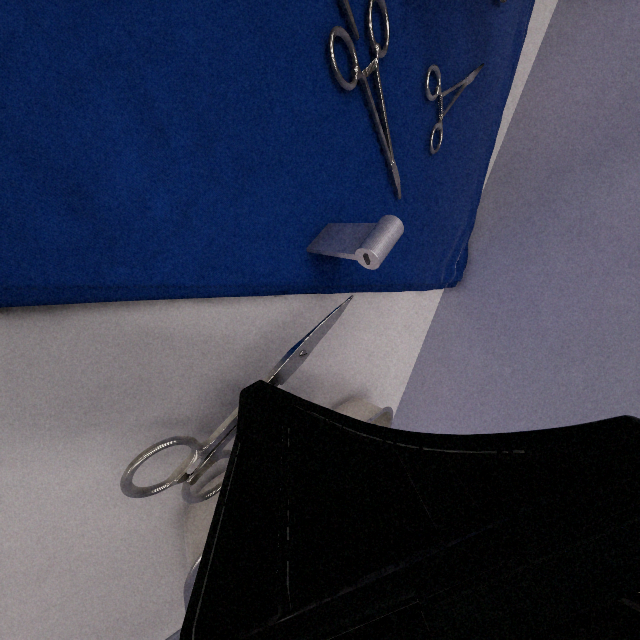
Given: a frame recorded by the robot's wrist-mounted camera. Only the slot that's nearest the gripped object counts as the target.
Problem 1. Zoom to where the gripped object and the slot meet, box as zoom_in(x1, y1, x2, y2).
zoom_in(290, 220, 420, 350)
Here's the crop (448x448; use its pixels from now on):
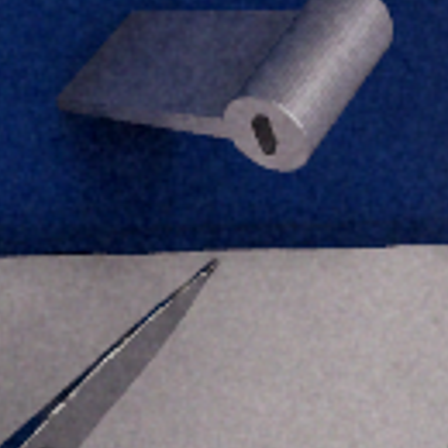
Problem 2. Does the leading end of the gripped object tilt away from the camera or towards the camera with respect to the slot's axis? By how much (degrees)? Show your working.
If it were straight, the gripped object would be seen about 64° from end-on
It's seen about 66° from end-on
Its tail end leans 66 - 64 = 2° away from the camera, so its leading end points towards the camera
=> 2° towards
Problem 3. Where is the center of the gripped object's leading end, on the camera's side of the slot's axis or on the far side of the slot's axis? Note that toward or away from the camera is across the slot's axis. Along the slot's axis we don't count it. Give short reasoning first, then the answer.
Leading end at x=216, y=260, slot at x=265, y=135
Gap along the axis ≈ 23.7 mm
Pushed straight in, it lands at x=284, y=167
Its miss has a component of 14.2 px away from the camera
Scale that way ≈ 3.22 px/mm
Offset = 14.2 / 3.22 = 4.4 mm
=> far side
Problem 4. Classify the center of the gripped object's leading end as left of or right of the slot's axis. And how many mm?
6.3 mm right
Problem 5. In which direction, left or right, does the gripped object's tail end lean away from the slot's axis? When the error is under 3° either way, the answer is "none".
left
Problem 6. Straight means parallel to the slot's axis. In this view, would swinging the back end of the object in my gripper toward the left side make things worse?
Yes
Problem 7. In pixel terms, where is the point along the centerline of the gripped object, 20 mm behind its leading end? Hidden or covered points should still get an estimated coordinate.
x=143, y=339
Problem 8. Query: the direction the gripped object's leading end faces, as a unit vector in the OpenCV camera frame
[0.67, -0.71, 0.24]
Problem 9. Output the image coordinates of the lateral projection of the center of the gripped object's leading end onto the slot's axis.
x=194, y=230
